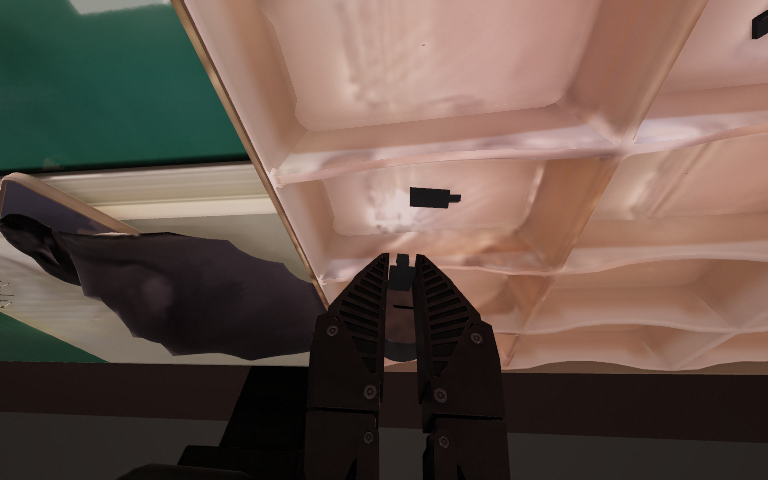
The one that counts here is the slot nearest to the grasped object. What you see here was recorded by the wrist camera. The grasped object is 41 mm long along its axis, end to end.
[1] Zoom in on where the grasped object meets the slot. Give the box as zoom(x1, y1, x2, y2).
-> zoom(330, 190, 470, 330)
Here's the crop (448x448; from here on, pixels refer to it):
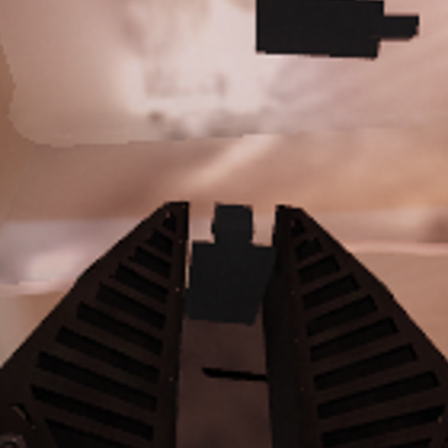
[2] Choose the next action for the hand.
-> Swing the grasped object's back end 10 degrees away from the camera, pivoting on its leading end. Shift the grasped object 5.0 mm right and 4.1 mm away from the camera. Then guide it straight in.
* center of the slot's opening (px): (235, 375)
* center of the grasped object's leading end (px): (218, 322)
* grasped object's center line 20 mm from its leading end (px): (227, 275)
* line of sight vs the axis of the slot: 32 degrees
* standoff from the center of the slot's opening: 24.4 mm
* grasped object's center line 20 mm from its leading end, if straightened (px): (227, 258)
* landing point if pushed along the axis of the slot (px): (210, 387)
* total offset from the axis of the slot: 6.5 mm
